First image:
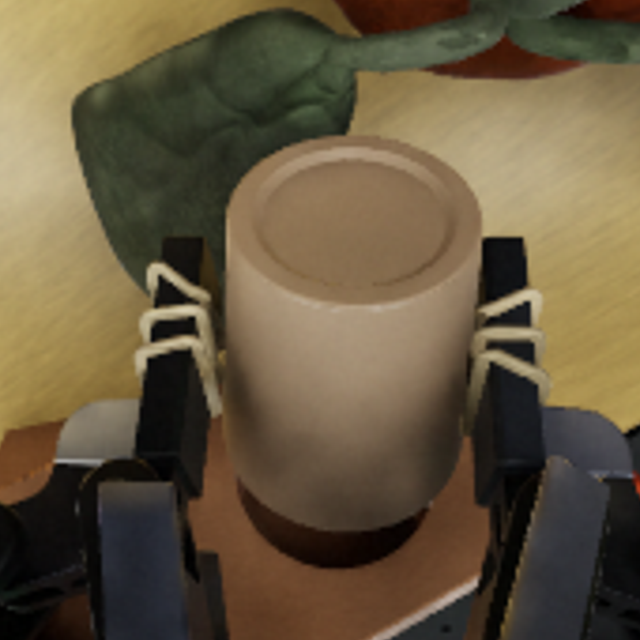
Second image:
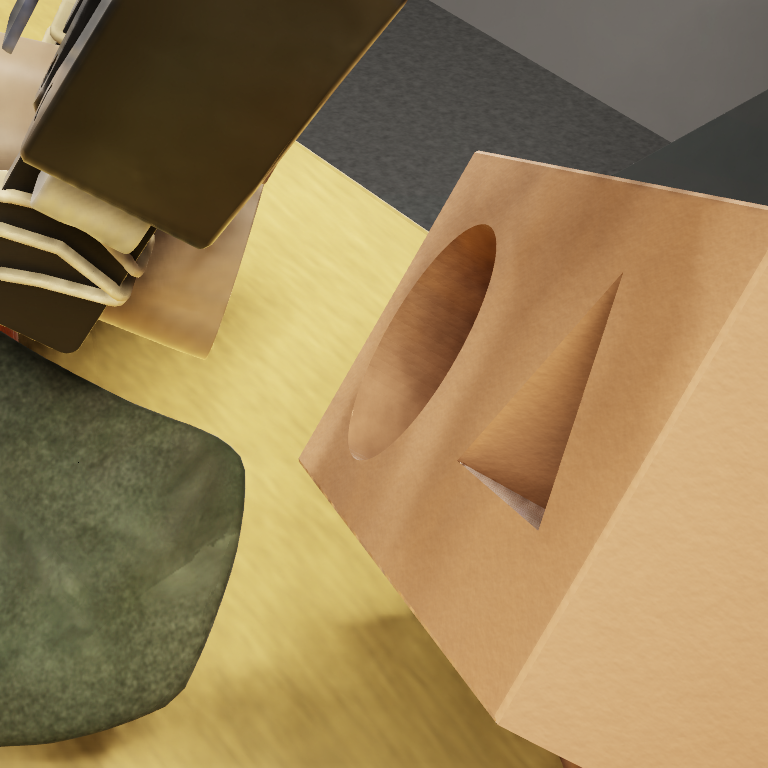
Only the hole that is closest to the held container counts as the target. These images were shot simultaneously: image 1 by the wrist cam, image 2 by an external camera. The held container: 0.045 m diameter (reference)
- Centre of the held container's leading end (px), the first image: [342, 422]
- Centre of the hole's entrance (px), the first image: [335, 466]
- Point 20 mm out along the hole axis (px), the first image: [338, 439]
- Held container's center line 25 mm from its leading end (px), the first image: [346, 340]
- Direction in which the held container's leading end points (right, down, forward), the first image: [0.03, 0.64, 0.76]
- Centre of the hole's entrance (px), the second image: [419, 341]
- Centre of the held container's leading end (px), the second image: [244, 229]
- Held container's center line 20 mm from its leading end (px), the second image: [127, 193]
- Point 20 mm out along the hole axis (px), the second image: [320, 284]
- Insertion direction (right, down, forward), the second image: [0.84, 0.47, 0.27]
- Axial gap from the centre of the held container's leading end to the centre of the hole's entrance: 36.0 mm
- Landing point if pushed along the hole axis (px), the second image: [425, 333]
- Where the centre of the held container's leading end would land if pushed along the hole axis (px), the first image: [335, 474]
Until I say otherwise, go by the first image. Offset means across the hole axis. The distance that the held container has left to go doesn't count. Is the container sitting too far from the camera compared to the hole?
No
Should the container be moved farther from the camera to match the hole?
Yes
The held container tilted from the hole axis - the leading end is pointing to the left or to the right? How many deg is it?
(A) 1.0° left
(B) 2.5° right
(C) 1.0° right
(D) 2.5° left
B
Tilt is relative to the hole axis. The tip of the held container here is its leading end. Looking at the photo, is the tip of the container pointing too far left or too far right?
It's pointing too far right.
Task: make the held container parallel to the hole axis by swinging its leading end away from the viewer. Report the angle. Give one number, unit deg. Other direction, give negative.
14.2
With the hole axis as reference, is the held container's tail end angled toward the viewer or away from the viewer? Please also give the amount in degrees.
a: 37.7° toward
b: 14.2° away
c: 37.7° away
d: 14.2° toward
b
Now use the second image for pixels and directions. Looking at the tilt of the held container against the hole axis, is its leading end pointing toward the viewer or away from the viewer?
Toward
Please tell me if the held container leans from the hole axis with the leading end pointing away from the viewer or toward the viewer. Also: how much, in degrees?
6.8° toward
